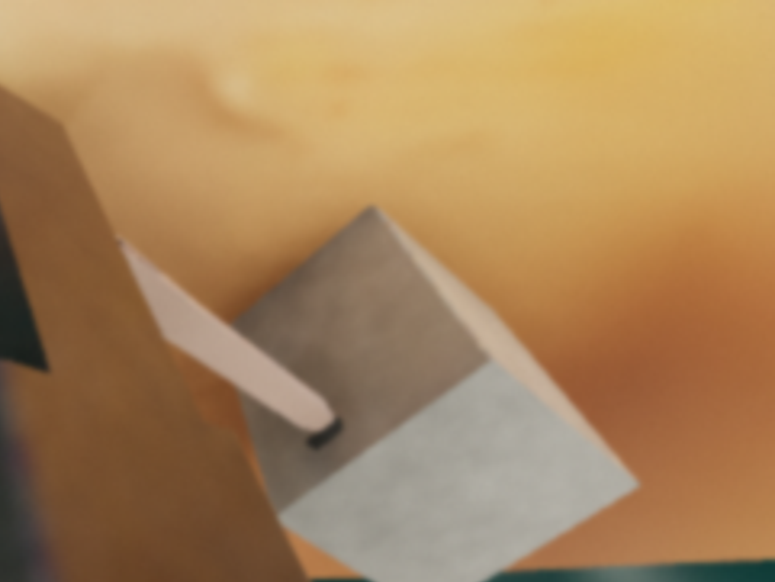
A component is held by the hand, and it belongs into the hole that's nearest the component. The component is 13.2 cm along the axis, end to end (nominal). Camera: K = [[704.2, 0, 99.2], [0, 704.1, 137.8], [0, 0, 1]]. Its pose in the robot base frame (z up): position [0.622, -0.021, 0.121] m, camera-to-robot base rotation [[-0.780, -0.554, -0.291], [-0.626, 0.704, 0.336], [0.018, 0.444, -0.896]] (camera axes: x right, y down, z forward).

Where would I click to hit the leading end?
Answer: (323, 421)
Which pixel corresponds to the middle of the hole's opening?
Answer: (324, 435)
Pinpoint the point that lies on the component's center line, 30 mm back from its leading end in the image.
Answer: (188, 325)
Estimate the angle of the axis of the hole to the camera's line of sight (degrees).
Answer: 45°
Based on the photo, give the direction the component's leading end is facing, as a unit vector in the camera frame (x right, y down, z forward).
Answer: [0.73, 0.58, 0.36]
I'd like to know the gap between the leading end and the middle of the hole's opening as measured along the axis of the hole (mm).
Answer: 1.4 mm
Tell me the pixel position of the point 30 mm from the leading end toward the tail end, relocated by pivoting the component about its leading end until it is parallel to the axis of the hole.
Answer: (182, 320)
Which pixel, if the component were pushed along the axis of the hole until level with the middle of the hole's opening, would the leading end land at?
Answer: (329, 426)
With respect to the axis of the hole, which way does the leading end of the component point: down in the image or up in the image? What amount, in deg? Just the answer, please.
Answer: 0°
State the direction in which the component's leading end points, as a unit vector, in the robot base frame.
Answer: [-1.00, 0.08, -0.05]
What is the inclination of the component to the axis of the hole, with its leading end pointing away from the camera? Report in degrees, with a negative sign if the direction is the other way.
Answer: +3
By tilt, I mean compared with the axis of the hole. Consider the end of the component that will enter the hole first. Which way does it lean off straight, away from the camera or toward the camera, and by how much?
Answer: Away from the camera, 3°
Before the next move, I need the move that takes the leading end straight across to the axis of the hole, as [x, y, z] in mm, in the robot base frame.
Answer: [0.1, 1.4, 0.8]
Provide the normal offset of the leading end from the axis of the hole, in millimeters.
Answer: 1.6 mm
